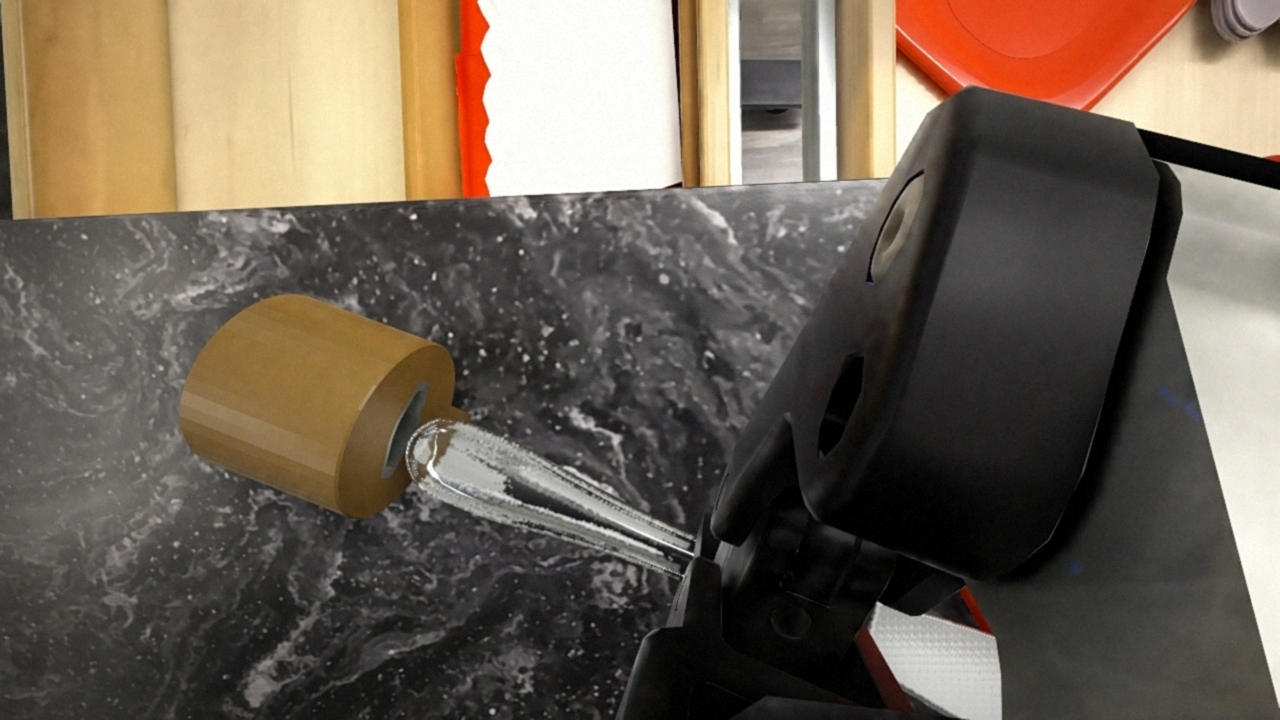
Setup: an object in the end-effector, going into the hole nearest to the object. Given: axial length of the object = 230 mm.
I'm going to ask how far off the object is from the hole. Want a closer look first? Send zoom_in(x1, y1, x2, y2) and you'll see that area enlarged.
zoom_in(300, 250, 730, 680)
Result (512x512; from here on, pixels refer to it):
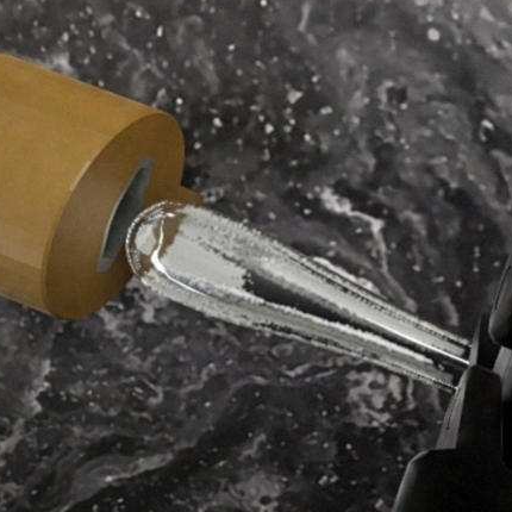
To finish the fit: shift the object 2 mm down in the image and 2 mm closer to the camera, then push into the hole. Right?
No. That move goes the wrong way. Swing the object's tail end 5° farther from the camera, pivoting on its leading end. Shift the object 2 mm up in the image and 2 mm closer to the camera. Then push it straight in.
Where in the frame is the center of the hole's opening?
(125, 213)
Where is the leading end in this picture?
(131, 228)
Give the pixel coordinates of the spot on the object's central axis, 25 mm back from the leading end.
(233, 270)
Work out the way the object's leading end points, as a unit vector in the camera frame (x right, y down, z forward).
[-0.93, -0.33, 0.16]
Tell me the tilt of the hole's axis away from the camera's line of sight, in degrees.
65
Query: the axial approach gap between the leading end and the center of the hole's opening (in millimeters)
2
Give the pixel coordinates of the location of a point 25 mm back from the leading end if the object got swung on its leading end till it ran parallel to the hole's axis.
(237, 269)
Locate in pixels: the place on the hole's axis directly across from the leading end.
(133, 216)
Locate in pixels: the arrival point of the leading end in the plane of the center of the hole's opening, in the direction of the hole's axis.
(123, 225)
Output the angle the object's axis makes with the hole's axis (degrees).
5
